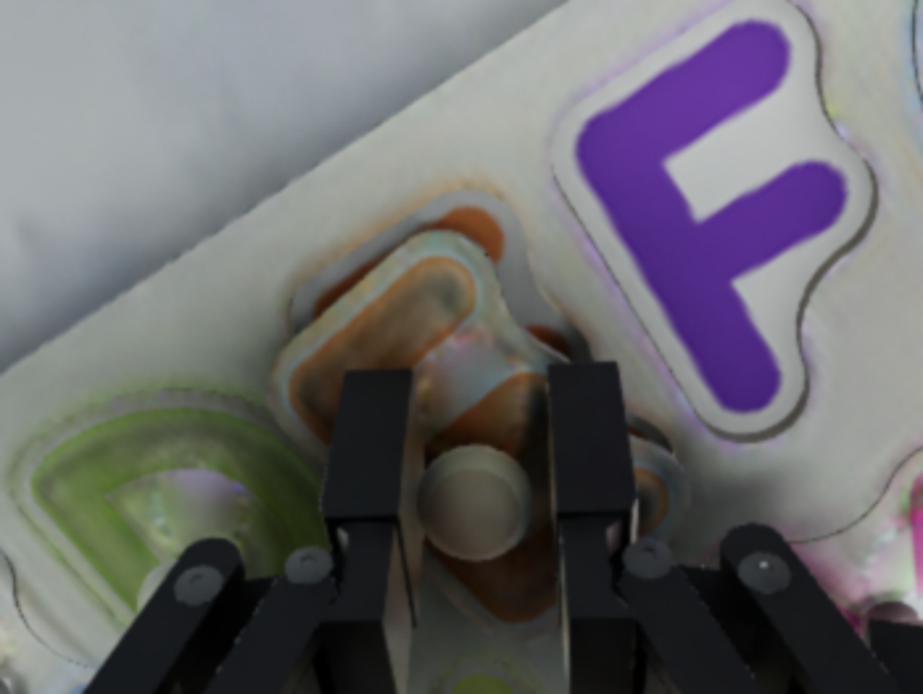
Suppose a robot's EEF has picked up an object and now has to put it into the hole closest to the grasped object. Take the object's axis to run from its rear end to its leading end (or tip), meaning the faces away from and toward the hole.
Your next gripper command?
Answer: Tilt the object's rear end 7 degrees to the far side, pivoting on its leading end. Roll it 8 degrees clockwise, as seen from its rear end. Shift the object 0.0028 m to the near side. Then guide it straight in.
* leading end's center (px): (480, 440)
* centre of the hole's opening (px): (482, 397)
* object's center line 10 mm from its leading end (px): (476, 467)
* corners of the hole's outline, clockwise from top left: (259, 311), (480, 157), (696, 480), (484, 598)
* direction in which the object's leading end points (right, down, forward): [0.06, -0.32, 0.95]
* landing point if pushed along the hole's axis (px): (482, 419)
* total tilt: 7 degrees
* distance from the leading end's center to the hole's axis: 0.0029 m
